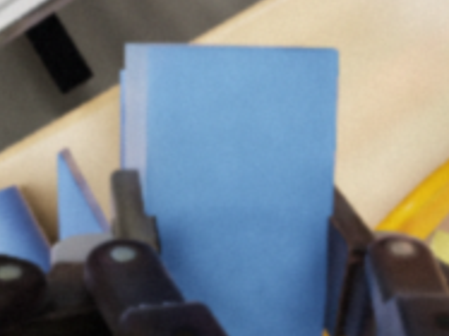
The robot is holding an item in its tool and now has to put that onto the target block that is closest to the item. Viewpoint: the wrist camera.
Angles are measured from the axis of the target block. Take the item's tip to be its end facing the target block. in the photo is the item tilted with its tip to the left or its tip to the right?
left
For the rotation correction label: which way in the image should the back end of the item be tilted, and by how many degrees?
Left, 3°
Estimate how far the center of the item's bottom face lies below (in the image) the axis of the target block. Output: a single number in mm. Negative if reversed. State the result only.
-3.0
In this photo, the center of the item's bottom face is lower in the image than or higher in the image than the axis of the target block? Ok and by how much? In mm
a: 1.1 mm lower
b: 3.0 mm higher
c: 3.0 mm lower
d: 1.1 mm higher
b
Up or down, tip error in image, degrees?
Up 5°
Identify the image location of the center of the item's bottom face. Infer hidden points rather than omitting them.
(188, 176)
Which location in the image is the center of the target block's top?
(169, 168)
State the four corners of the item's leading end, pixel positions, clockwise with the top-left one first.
(124, 43), (253, 44), (245, 300), (122, 302)
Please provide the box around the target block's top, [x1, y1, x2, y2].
[119, 67, 218, 266]
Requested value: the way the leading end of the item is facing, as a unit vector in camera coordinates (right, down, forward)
[0.00, -0.07, 1.00]
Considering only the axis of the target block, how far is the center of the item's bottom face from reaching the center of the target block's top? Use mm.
Can't tell exactly when looking along the axis: about 60 to 90 mm. A side view would settle it.
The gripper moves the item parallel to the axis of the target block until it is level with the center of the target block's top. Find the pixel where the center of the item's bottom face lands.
(170, 160)
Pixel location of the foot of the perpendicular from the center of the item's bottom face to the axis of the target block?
(186, 187)
